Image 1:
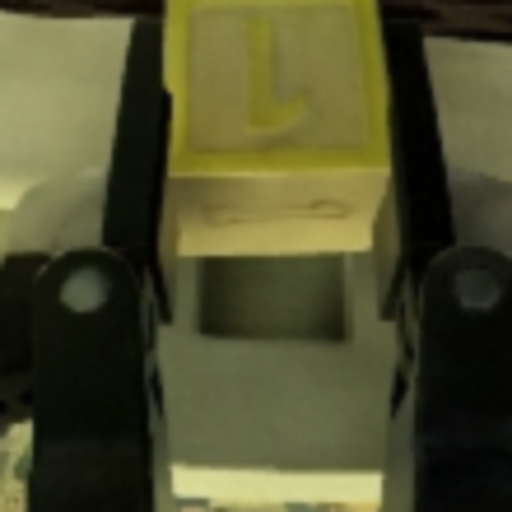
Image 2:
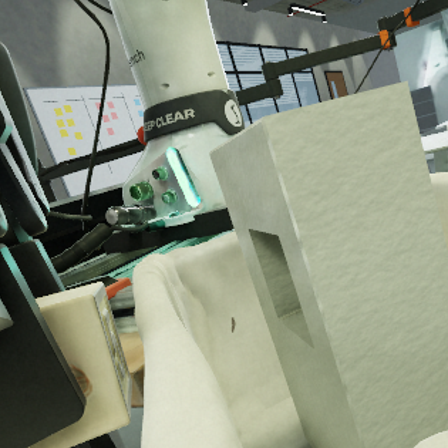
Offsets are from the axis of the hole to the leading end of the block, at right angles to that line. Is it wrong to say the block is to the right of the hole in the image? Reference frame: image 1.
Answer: Yes

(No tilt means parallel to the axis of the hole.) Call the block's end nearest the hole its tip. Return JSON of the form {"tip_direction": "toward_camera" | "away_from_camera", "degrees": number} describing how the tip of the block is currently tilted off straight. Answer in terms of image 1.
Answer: {"tip_direction": "away_from_camera", "degrees": 5}

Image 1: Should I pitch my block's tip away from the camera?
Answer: No.

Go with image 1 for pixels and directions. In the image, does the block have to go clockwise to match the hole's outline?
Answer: Yes.

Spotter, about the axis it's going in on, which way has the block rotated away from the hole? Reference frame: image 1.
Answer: Counterclockwise

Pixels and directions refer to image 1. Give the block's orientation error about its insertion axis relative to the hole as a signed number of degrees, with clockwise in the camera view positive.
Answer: -4°

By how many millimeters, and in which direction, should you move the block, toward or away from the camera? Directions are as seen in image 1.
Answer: 1.9 mm away from the camera

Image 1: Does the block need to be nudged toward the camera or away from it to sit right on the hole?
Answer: Away from it

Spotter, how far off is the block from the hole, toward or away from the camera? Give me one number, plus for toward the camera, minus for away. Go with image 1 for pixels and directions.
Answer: +1.9 mm
